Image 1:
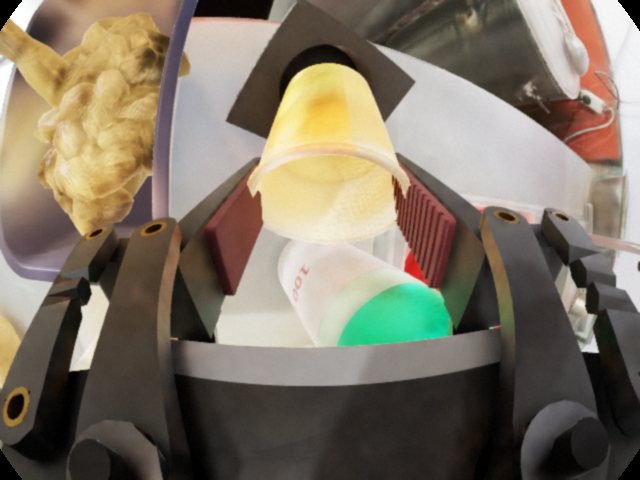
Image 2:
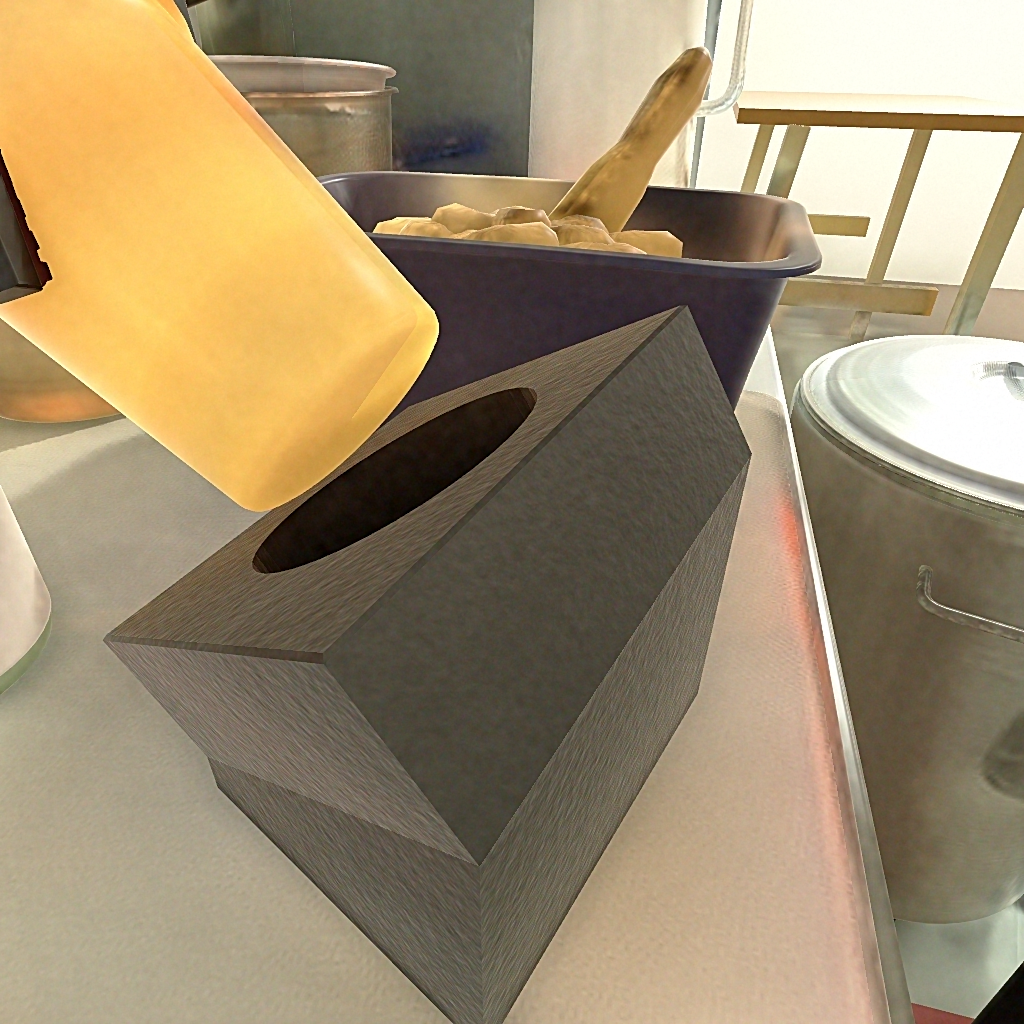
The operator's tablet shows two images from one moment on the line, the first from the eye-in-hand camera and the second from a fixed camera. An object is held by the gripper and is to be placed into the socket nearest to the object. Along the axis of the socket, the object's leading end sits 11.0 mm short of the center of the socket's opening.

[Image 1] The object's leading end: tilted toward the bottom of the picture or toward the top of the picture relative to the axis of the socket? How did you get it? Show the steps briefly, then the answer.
Leading end at (328, 98)
50 mm back along its center line: (328, 165)
If it were straight, that would be at (360, 127)
The difference has a component of 41.0 px toward the bottom of the picture
At about 2.31 px/mm, that's 41.0 / 2.31 = 17.7 mm
Its tail end leans asin(17.7 / 50) = 21° that way, so its leading end points toward the top of the picture
=> Up
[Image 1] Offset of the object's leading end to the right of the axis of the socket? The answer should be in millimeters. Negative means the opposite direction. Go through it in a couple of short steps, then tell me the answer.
Leading end at (328, 98), socket at (328, 90)
Gap along the axis ≈ 11.0 mm
Pushed straight in, it lands at (323, 94)
Its miss has a component of 4.2 px left
Scale that way ≈ 1.71 px/mm
Offset = 4.2 / 1.71 = 2.5 mm
=> -2.5
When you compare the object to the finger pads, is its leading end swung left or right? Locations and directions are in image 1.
Right
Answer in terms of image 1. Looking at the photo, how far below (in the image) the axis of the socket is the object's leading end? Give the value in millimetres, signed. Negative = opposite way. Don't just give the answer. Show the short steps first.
Leading end at (328, 98), socket at (328, 90)
Gap along the axis ≈ 11.0 mm
Pushed straight in, it lands at (323, 94)
Its miss has a component of 4.1 px toward the bottom of the picture
Scale that way ≈ 1.63 px/mm
Offset = 4.1 / 1.63 = 2.5 mm
=> 2.5
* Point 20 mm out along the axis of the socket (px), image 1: (337, 97)
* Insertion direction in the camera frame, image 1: [-0.21, -0.67, 0.71]
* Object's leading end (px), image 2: (351, 419)
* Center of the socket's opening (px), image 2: (394, 471)
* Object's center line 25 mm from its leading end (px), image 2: (243, 318)
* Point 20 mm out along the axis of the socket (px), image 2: (328, 369)
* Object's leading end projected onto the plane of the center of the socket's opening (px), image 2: (385, 472)
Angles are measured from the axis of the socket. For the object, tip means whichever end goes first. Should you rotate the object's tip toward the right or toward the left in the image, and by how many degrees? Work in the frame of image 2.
Toward the left, 14°
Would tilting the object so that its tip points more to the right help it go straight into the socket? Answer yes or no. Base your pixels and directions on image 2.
no
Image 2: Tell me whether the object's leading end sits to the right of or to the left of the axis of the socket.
Left
